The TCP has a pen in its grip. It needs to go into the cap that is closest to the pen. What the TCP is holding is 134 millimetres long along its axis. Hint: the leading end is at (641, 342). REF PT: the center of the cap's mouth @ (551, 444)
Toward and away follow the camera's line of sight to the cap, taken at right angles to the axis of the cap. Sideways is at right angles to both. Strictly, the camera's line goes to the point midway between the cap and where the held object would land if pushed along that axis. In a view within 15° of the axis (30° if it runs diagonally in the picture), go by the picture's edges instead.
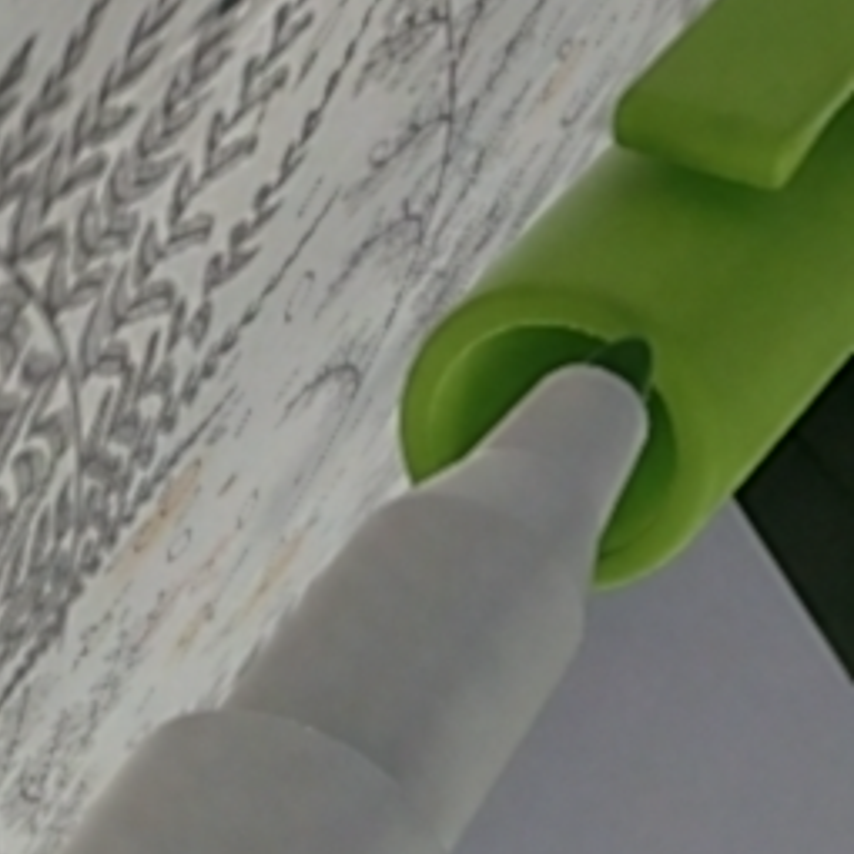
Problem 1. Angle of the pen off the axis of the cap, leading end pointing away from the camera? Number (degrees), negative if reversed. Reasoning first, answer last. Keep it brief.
Leading end at (641, 342)
20 mm back along its center line: (347, 760)
If it were straight, that would be at (350, 656)
The difference has a component of 88.4 px further from the camera
At about 27.65 px/mm, that's 88.4 / 27.65 = 3.2 mm
Its tail end leans asin(3.2 / 20) = 9° that way, so its leading end points nearer to the camera
Answer: -9
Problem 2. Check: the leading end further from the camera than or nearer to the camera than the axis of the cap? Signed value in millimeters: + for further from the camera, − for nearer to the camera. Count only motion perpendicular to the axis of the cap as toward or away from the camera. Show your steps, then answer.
Leading end at (641, 342), cap at (551, 444)
Gap along the axis ≈ 0.6 mm
Pushed straight in, it lands at (649, 333)
Its miss has a component of 148.2 px nearer to the camera
Scale that way ≈ 27.89 px/mm
Offset = 148.2 / 27.89 = 5.3 mm
Answer: -5.3
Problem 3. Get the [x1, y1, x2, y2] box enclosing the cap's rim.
[433, 325, 675, 557]
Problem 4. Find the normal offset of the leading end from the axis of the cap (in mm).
5.3
